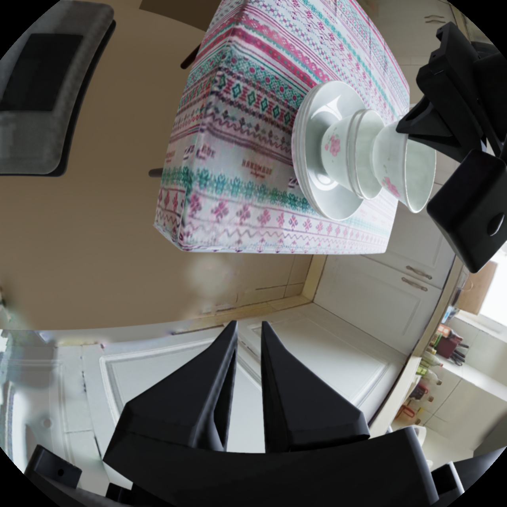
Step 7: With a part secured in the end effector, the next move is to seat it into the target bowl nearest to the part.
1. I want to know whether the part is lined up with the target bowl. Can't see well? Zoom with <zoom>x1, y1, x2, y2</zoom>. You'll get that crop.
<zoom>327, 60, 507, 240</zoom>
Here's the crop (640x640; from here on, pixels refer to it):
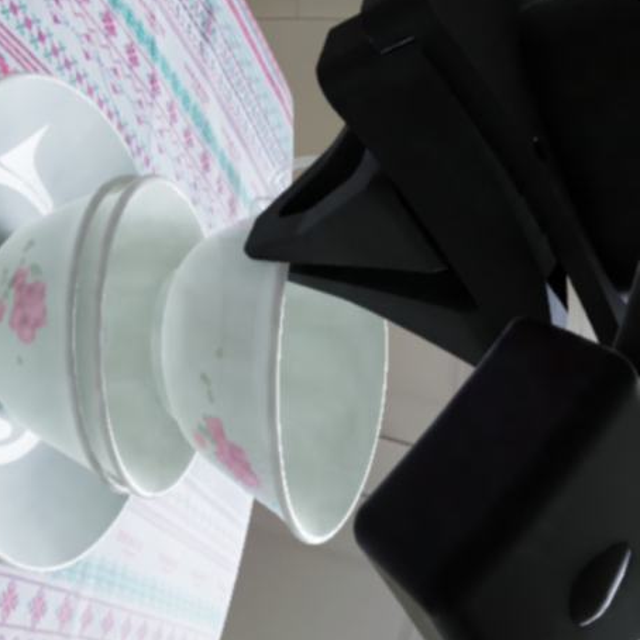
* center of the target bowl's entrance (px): [170, 339]
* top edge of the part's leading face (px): [192, 265]
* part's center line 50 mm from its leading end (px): [330, 365]
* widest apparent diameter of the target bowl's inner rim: 306 px
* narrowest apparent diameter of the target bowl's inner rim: 116 px
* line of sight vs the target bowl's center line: 68°
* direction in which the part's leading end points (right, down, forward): [-0.48, -0.36, 0.80]
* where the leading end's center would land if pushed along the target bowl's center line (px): [178, 343]
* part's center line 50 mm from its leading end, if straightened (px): [336, 366]
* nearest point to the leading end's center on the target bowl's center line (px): [183, 341]
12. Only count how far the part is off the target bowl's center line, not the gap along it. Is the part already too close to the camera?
No
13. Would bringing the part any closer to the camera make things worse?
No
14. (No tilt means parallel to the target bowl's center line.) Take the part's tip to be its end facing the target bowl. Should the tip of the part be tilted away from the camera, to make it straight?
No
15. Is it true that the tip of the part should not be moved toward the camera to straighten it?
No
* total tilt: 9°
